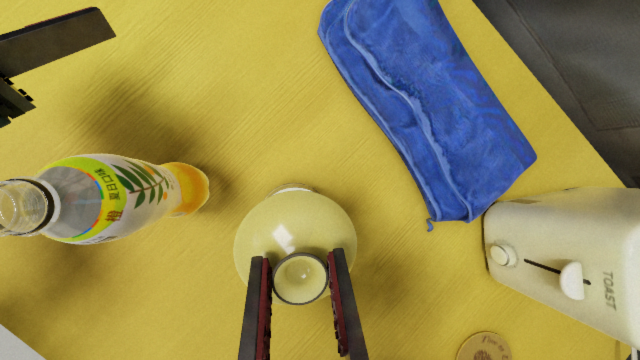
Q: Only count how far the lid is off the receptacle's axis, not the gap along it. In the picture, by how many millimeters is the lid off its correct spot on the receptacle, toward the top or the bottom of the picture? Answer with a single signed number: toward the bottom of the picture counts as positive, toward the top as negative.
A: -13.3 mm
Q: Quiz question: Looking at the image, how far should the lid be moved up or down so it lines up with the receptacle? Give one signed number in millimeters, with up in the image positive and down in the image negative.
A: -13.3 mm
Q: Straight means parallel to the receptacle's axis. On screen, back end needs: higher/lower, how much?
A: Higher, 9.0°
